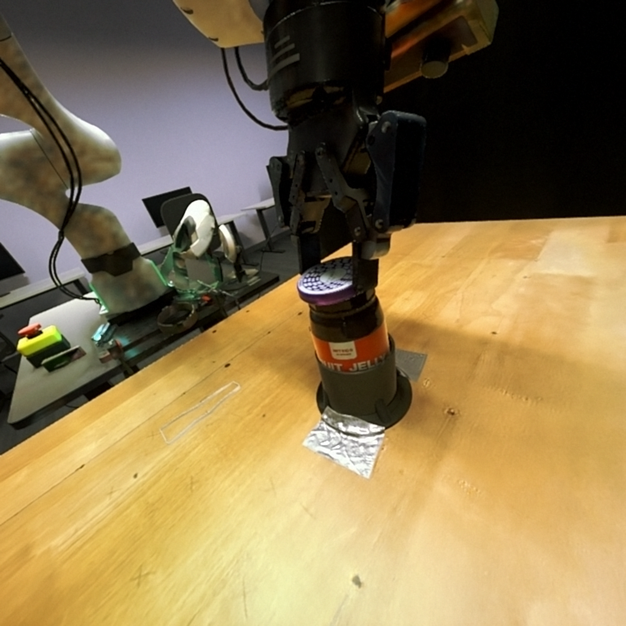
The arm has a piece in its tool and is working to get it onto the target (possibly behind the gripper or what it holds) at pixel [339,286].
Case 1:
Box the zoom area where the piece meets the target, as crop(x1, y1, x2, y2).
crop(270, 230, 410, 370)
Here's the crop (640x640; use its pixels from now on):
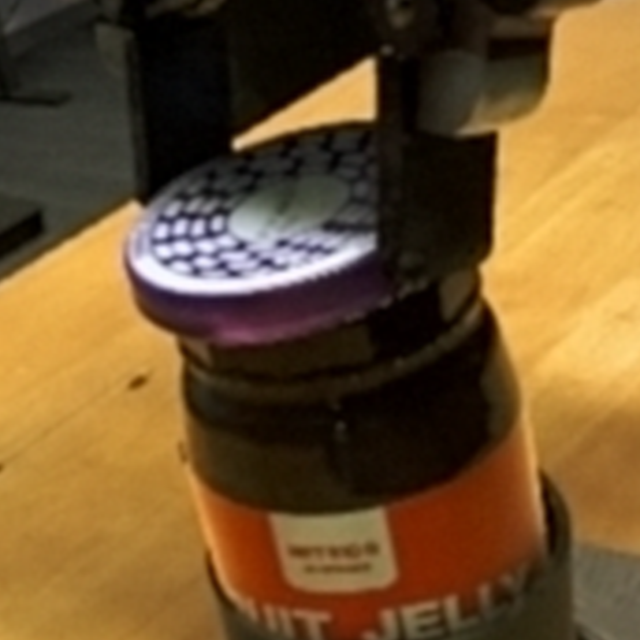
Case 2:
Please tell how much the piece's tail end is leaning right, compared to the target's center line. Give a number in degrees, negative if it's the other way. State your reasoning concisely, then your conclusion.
Leading end at (298, 241)
10 mm back along its center line: (284, 195)
If it were straight, that would be at (287, 193)
The difference has a component of 3.7 px left
At about 5.39 px/mm, that's 3.7 / 5.39 = 0.7 mm
Its tail end leans asin(0.7 / 10) = 4° that way, so its leading end points right
=> -4
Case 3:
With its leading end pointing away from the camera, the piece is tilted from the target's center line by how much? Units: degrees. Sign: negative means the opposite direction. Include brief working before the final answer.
If it were straight, the piece would be seen about 66° from end-on
It's seen about 63° from end-on
Its tail end leans 66 - 63 = 3° closer to the camera, so its leading end points farther from the camera
=> 3
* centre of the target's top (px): (316, 260)
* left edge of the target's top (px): (165, 295)
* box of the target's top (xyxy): [168, 194, 471, 338]
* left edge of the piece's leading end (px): (132, 290)
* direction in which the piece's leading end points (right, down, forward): [0.31, 0.79, 0.52]
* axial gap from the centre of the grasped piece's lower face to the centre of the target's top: 5.8 mm
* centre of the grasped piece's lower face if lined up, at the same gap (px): (310, 233)
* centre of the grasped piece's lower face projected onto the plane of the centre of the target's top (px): (304, 267)
